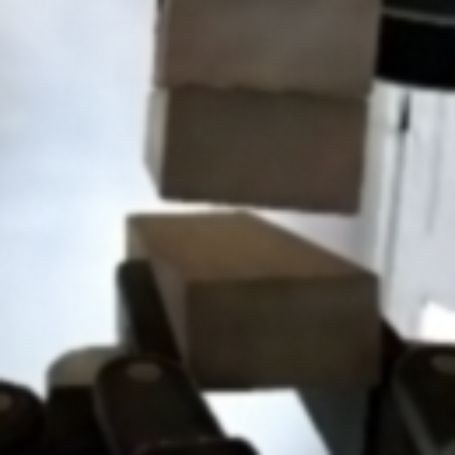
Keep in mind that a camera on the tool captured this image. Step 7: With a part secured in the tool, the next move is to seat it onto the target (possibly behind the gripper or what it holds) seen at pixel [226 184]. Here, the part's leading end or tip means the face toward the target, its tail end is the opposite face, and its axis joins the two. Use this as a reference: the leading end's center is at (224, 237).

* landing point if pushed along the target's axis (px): (228, 184)
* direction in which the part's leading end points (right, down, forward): [-0.03, -1.00, -0.07]

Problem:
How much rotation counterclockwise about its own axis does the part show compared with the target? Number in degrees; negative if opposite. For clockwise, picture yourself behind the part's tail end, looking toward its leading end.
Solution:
-5
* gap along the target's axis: 8 mm
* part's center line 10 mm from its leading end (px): (225, 298)

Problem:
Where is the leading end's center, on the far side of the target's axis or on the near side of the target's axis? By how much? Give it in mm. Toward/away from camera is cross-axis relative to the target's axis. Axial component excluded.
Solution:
Can't tell exactly from this view: somewhere between 13 mm to the near side and 17 mm to the far side. A closer look or another angle would help.
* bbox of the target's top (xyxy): [140, 163, 364, 219]
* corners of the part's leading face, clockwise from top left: (124, 213), (248, 209), (381, 273), (185, 280)
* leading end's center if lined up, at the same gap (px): (221, 237)

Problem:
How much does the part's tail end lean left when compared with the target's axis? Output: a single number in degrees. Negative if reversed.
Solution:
-6

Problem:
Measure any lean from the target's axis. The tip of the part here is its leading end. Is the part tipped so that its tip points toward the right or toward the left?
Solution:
Its tip points toward the left.
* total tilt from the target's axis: 6 degrees
